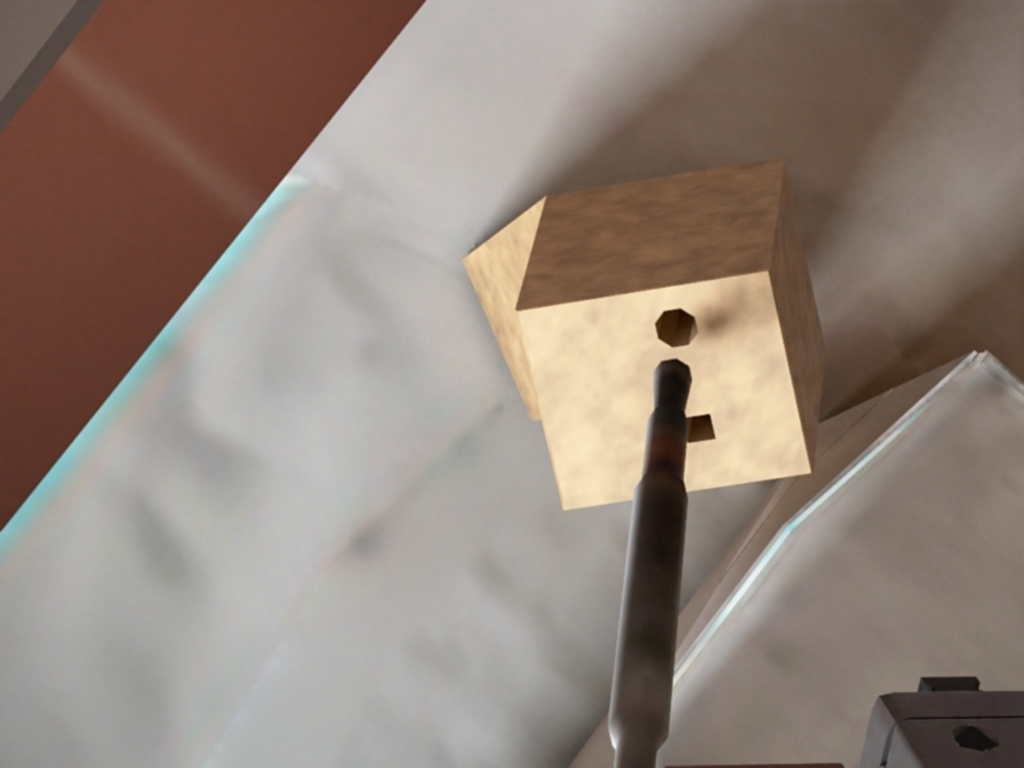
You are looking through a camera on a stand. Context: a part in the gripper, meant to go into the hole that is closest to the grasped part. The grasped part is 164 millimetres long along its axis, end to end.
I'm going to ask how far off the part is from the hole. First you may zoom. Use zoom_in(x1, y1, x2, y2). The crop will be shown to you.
zoom_in(610, 260, 790, 440)
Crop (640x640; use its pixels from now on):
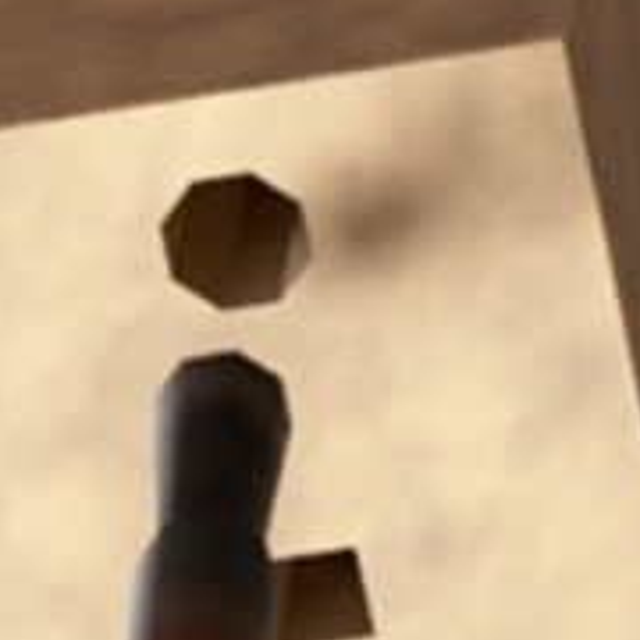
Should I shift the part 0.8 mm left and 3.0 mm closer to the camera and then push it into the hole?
Yes. It's already straight, so go ahead.
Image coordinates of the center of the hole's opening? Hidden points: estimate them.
(236, 241)
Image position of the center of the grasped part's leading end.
(223, 403)
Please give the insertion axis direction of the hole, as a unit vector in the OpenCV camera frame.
[0.11, -0.42, 0.90]
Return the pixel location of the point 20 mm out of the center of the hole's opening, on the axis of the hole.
(205, 410)
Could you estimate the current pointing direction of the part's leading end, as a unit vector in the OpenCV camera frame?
[0.08, -0.42, 0.90]
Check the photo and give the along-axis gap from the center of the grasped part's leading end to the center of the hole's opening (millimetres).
12.6 mm
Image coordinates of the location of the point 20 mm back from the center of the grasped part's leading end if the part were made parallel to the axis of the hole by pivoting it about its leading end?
(192, 579)
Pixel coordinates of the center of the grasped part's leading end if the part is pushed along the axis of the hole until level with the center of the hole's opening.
(242, 297)
